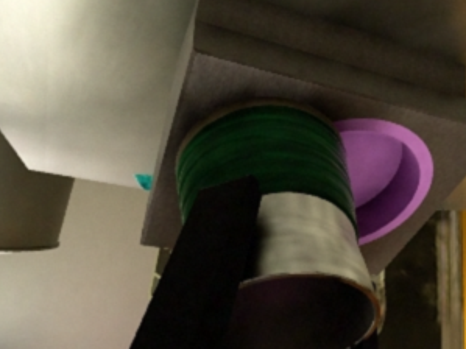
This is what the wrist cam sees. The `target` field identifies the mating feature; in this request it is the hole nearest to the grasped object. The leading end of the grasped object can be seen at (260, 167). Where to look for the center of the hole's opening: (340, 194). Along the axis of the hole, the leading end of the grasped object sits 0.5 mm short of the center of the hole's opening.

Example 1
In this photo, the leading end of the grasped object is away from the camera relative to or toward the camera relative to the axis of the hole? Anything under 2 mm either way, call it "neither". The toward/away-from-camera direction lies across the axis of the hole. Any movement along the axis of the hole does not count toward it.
Toward
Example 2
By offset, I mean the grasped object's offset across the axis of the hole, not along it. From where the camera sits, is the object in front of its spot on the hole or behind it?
in front
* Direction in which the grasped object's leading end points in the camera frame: [-0.07, -0.57, 0.82]
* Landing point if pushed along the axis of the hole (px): (260, 166)
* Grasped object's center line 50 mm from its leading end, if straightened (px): (287, 313)
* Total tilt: 1°
